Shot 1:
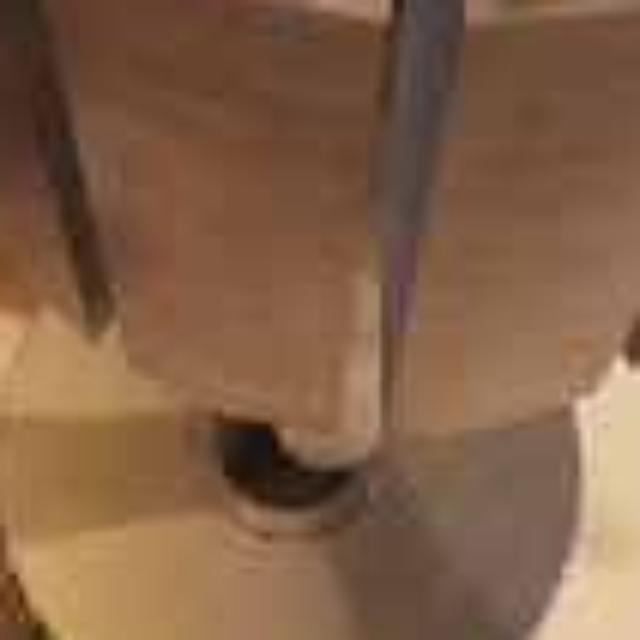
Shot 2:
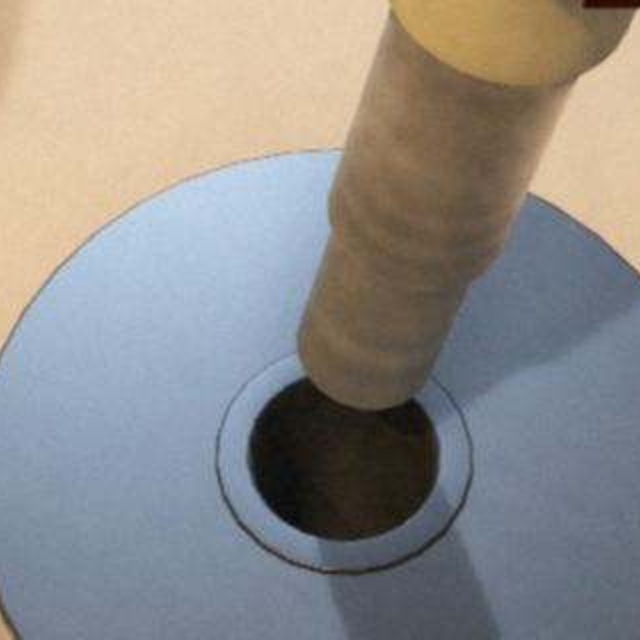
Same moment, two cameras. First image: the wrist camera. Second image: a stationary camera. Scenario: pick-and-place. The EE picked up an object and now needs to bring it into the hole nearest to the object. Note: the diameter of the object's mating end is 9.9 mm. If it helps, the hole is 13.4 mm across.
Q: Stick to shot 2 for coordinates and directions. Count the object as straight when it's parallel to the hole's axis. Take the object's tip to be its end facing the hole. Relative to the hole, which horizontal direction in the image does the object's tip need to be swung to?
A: Right
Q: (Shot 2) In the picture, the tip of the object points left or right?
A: left
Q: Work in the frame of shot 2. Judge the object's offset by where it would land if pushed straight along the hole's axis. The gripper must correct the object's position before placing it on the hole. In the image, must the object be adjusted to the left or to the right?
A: To the left
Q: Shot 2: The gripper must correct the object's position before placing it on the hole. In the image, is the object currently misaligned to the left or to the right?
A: To the right
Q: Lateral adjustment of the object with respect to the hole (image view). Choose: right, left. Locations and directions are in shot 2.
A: Left
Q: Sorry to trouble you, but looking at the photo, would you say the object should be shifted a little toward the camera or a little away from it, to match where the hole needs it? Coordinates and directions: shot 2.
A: toward
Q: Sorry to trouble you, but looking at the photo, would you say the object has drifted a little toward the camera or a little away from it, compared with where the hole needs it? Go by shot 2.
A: away
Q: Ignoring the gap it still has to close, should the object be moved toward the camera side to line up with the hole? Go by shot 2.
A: Yes
